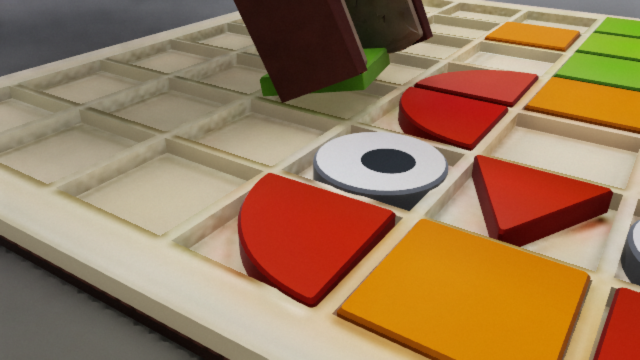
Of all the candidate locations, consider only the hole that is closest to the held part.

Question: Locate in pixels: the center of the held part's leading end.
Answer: (329, 79)

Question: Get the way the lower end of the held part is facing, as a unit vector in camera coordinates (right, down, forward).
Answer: [0.15, 0.91, 0.38]

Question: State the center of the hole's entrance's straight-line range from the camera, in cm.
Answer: 14.6 cm

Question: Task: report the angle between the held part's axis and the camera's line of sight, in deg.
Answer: 77°

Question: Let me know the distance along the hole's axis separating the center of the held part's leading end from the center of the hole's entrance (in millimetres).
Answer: 3 mm

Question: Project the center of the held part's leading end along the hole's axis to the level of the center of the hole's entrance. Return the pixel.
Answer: (328, 92)

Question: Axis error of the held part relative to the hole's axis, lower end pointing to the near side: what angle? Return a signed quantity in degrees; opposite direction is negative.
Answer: +6

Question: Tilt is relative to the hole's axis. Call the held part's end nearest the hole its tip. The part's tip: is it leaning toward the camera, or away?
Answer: toward

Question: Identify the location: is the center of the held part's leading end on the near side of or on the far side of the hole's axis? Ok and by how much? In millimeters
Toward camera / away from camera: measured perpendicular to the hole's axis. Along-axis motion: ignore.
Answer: 0 mm

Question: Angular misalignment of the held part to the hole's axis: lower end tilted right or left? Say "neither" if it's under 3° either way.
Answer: Right

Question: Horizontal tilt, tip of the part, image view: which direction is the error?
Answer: Right

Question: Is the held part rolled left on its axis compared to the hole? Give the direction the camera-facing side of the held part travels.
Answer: No
